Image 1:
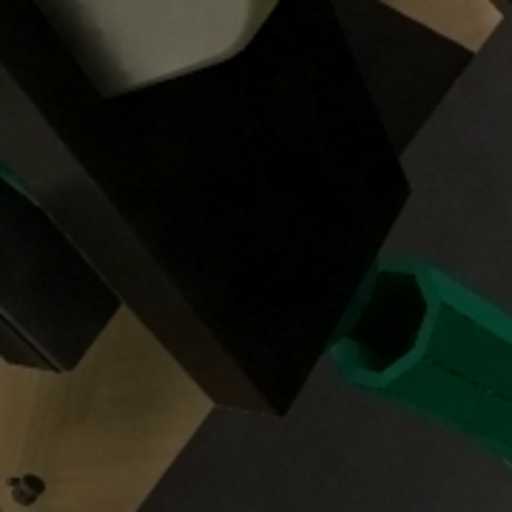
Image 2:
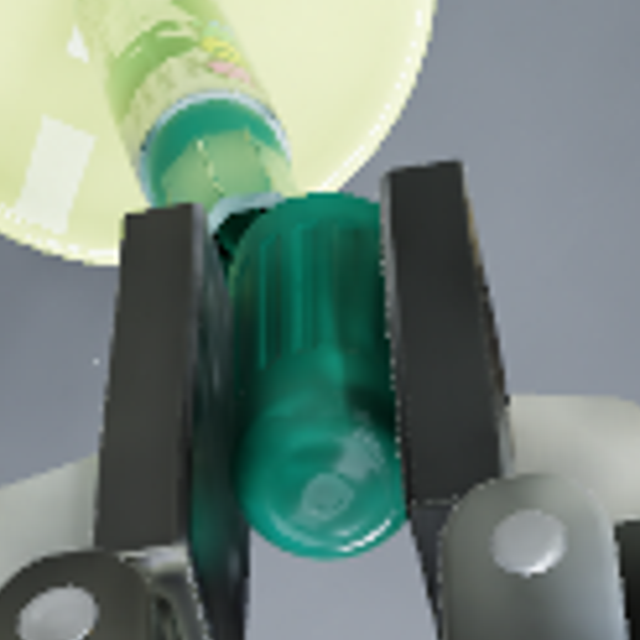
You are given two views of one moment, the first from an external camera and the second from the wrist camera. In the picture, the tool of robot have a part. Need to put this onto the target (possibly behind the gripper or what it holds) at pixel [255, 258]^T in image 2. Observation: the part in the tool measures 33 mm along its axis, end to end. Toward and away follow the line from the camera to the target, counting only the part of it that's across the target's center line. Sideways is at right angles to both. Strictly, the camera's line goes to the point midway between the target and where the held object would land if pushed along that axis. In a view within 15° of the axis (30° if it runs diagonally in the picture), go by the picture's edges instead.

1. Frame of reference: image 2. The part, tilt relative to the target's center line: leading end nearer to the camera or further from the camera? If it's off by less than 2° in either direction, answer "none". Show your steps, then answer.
Leading end at x=328, y=276
30 mm back along its center line: x=328, y=466
If it were straight, that would be at x=395, y=405
The difference has a component of 28.4 px further from the camera
At about 12.34 px/mm, that's 28.4 / 12.34 = 2.3 mm
Its back end leans asin(2.3 / 30) = 4° that way, so its leading end points nearer to the camera
=> Nearer
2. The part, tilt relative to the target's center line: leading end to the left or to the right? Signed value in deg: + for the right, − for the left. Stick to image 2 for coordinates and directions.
13
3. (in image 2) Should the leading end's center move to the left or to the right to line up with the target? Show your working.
Leading end at x=328, y=276, target at x=255, y=258
Gap along the axis ≈ 6.6 mm
Pushed straight on, it lands at x=315, y=253
Its miss has a component of 56.9 px to the right
Scale that way ≈ 10.99 px/mm
Offset = 56.9 / 10.99 = 5.2 mm
=> Left
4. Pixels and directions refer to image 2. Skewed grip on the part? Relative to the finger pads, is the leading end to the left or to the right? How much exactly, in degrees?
1° left
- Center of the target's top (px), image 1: x=382, y=320
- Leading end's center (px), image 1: x=291, y=284
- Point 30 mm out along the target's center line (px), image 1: x=94, y=167
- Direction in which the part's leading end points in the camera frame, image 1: [0.39, 0.39, 0.83]
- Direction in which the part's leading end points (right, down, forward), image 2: [-0.02, -0.27, 0.96]
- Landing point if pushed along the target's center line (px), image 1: x=340, y=309
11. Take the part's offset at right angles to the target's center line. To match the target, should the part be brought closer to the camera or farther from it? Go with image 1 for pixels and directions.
Closer
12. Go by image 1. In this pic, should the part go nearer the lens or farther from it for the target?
Nearer
